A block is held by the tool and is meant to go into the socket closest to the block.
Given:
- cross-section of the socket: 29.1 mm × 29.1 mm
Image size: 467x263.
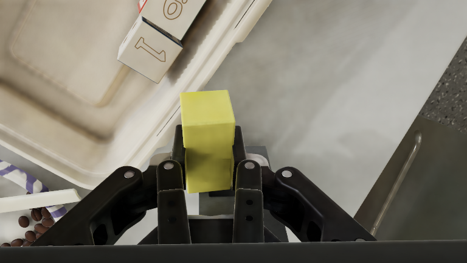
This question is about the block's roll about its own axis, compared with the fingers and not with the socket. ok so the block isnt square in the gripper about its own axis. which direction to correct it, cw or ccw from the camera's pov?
cw

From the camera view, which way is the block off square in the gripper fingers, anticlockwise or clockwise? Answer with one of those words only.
anticlockwise

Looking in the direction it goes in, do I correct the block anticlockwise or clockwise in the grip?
clockwise

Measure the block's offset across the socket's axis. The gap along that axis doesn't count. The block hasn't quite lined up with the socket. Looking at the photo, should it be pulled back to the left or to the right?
It should be pulled back to the right.

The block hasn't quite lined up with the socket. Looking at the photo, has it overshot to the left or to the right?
It has overshot to the left.

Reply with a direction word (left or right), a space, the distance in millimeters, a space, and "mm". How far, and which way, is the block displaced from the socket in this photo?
left 15 mm

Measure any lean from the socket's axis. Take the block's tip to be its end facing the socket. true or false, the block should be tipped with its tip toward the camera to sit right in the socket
true

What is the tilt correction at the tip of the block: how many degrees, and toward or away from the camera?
7° toward the camera

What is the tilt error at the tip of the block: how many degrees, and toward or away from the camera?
7° away from the camera

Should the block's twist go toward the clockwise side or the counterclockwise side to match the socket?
clockwise

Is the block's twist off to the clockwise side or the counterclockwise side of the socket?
counterclockwise
